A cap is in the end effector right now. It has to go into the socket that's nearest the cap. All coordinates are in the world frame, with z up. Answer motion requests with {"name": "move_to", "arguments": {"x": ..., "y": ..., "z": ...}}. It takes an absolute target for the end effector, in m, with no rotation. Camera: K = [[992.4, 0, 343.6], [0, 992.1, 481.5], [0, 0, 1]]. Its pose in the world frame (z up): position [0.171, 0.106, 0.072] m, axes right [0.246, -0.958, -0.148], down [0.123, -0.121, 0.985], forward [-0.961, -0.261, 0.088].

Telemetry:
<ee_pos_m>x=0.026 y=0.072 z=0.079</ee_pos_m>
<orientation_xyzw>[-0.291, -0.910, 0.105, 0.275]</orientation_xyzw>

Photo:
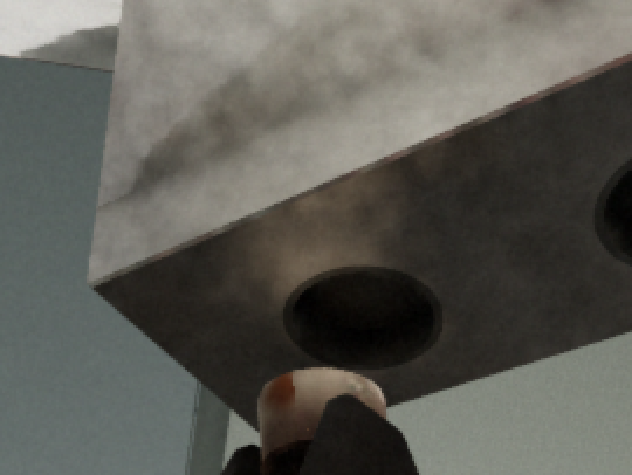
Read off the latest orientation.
[-0.291, -0.910, 0.105, 0.275]
